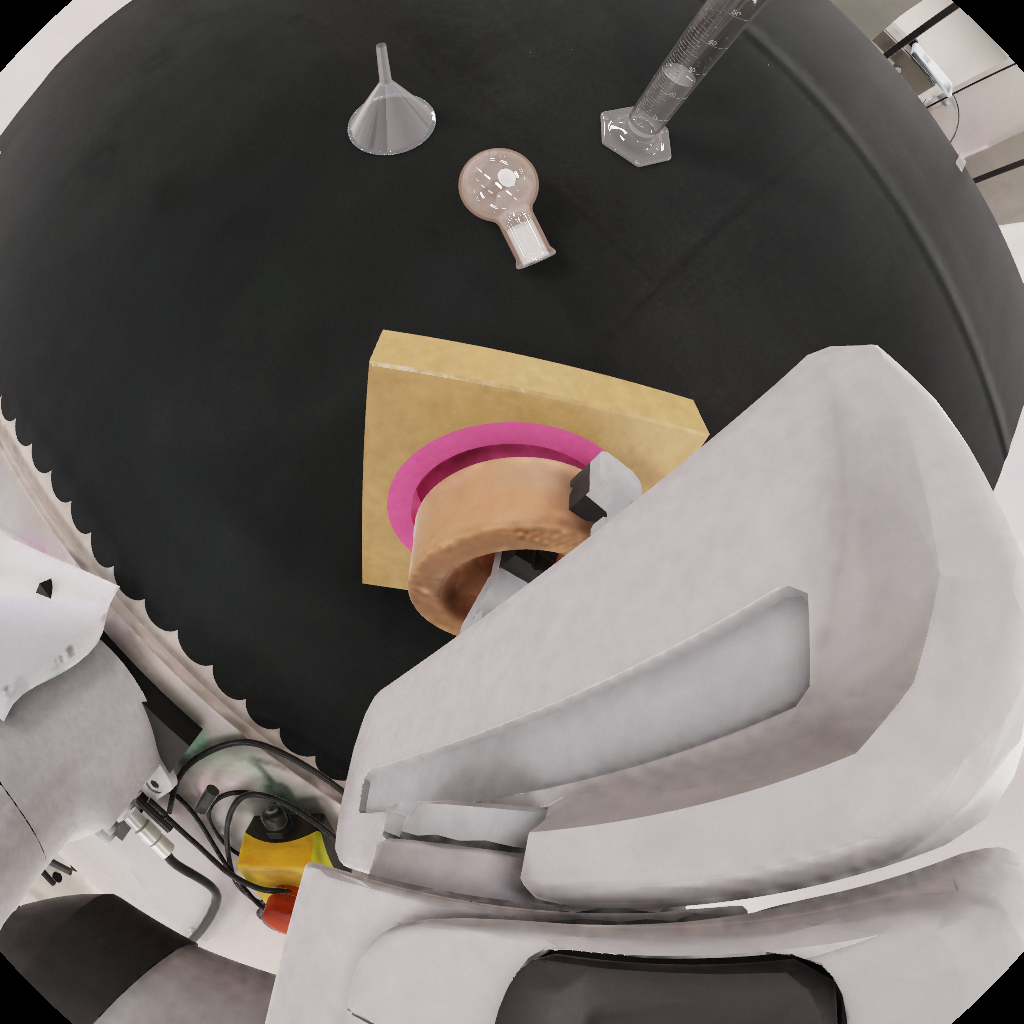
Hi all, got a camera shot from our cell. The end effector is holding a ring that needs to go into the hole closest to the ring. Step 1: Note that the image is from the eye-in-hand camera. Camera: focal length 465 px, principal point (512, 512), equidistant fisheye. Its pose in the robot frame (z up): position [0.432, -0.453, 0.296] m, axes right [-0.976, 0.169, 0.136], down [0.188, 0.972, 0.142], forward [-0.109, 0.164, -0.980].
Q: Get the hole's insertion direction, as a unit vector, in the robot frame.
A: [-0.20, -0.64, -0.75]

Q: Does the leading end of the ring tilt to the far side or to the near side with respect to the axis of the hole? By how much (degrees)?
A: Far side, 1°

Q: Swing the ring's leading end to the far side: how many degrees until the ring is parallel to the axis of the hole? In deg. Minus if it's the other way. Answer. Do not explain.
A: -1

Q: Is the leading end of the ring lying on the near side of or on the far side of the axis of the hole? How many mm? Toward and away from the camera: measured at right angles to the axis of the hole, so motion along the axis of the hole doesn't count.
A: Near side, 12 mm

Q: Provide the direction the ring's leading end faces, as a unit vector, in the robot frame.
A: [-0.19, -0.63, -0.76]

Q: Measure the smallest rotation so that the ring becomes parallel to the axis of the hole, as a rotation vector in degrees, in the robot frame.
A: [-1, 0, 0]

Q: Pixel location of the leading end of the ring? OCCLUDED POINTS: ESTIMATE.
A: (518, 532)

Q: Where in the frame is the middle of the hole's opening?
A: (510, 518)

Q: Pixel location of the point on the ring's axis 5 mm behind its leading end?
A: (519, 542)

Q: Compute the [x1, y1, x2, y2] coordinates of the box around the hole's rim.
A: [410, 443, 608, 572]

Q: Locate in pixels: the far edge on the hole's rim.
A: (512, 572)

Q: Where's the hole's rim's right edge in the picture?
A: (608, 515)

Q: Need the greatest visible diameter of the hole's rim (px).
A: 198 px

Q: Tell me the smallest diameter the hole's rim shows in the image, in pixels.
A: 129 px

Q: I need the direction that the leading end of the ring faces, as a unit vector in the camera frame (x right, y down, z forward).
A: [-0.02, -0.75, 0.66]

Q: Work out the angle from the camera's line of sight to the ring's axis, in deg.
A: 51°

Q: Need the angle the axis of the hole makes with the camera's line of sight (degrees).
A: 50°

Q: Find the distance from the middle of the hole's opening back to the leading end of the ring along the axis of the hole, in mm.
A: 17 mm

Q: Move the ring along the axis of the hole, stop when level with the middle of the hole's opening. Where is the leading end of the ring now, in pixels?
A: (517, 499)

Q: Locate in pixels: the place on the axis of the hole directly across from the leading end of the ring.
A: (510, 550)
